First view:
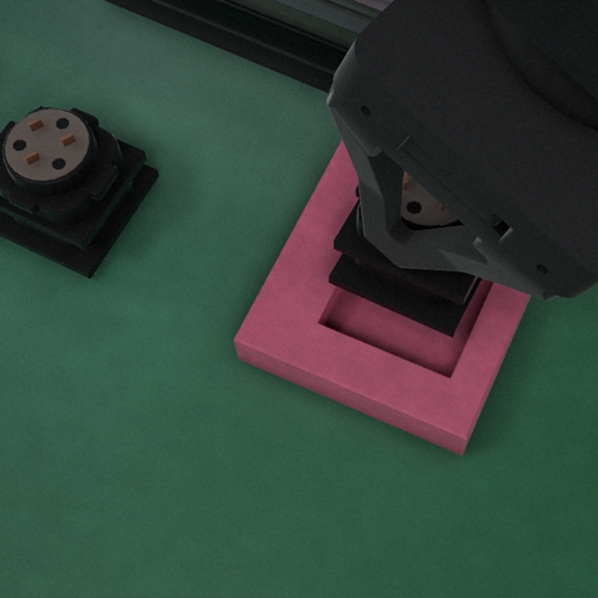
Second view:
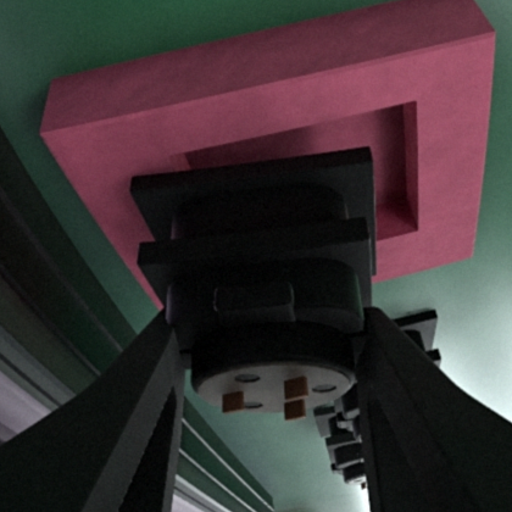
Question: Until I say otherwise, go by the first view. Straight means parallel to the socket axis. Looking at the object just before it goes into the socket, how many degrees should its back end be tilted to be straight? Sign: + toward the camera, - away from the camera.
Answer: +4.2°

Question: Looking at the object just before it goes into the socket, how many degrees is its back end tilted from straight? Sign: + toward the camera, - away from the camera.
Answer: -4.2°

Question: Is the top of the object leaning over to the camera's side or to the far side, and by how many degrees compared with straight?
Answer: To the far side, 4.2 degrees.

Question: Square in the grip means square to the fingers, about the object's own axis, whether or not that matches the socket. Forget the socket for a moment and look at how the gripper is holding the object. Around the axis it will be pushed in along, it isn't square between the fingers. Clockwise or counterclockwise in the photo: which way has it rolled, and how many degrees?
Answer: counterclockwise, 9.4 degrees

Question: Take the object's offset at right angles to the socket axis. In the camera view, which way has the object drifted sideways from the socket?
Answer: To the right

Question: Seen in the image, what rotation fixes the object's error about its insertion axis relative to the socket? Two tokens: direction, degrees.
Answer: anticlockwise 2.2

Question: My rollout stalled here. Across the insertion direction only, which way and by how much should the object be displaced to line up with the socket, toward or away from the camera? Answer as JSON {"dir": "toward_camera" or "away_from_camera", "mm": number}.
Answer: {"dir": "toward_camera", "mm": 10}

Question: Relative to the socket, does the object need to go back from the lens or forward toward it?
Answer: Forward toward the lens, 10 mm.

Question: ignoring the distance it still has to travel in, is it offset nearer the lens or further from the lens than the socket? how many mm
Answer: further from the lens, 10 mm
